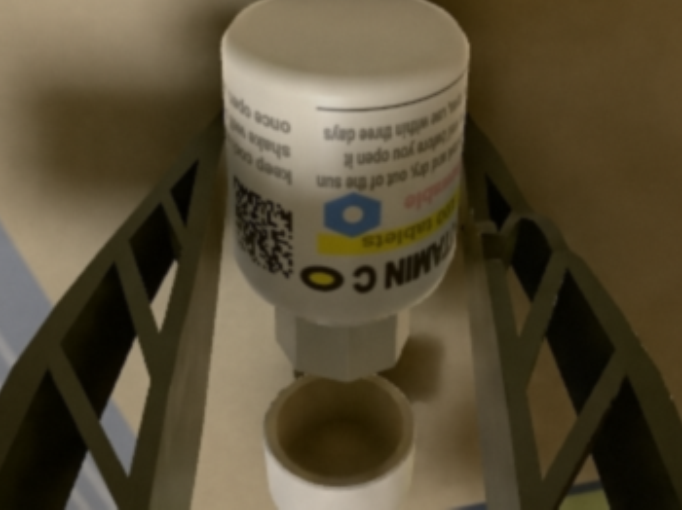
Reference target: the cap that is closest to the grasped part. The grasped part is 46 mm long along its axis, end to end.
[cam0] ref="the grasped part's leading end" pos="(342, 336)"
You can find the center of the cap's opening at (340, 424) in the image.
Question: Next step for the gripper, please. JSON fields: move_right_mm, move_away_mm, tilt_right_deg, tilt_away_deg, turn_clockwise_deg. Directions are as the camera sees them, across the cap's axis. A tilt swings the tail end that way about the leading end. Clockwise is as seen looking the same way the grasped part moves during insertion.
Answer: {"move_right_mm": -0.4, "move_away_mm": 5.0, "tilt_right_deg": 0, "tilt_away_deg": -6, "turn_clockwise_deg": 0}
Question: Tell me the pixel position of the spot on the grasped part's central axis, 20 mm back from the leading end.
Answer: (344, 213)
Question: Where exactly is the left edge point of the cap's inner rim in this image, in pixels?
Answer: (275, 425)
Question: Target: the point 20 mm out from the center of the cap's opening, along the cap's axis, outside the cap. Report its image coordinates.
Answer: (339, 331)
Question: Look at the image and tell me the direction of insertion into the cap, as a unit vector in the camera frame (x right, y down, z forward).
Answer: [-0.03, 0.81, 0.59]
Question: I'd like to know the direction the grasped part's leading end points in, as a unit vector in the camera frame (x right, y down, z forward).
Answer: [-0.03, 0.87, 0.50]
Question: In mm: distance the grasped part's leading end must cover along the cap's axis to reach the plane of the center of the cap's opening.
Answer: 24.1 mm
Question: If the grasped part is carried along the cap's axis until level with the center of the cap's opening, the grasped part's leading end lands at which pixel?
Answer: (342, 451)
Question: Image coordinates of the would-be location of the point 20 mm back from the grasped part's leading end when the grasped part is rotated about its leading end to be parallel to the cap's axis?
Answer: (342, 223)
